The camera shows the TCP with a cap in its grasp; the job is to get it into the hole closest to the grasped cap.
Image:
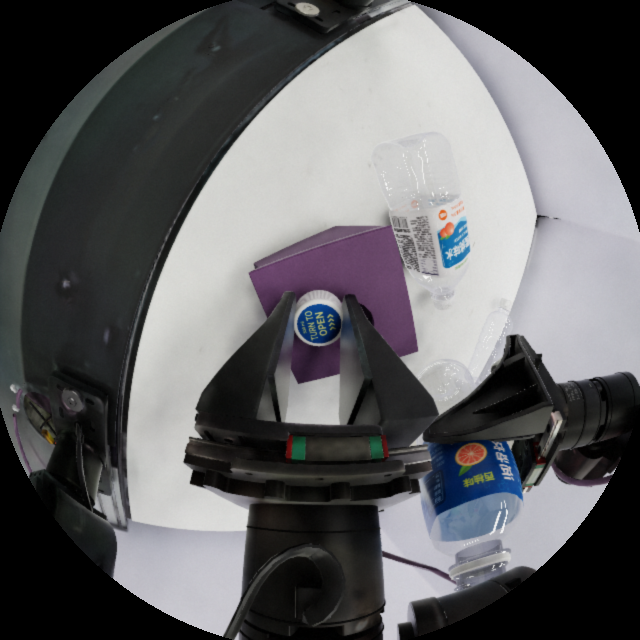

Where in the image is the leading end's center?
(318, 313)
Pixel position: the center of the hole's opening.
(348, 326)
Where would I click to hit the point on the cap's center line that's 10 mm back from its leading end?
(319, 320)
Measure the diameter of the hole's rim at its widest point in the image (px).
53
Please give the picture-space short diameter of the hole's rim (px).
48
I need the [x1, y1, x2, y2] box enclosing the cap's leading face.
[294, 289, 343, 334]
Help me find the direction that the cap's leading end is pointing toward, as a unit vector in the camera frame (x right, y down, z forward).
[-0.02, -0.43, 0.90]
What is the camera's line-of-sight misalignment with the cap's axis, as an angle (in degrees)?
24
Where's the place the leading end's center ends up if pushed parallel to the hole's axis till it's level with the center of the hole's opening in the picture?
(319, 311)
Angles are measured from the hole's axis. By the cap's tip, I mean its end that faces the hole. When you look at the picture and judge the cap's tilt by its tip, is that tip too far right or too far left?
The tip is too far left.
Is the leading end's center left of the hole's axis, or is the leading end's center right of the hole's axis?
left
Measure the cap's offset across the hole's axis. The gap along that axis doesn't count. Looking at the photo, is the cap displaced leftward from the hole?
Yes
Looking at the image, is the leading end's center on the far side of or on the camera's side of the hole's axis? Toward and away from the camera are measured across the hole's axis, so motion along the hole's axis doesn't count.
camera's side
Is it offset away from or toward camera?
Toward
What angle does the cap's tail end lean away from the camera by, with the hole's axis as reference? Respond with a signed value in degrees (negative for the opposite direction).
+4
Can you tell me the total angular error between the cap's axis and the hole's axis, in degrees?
5
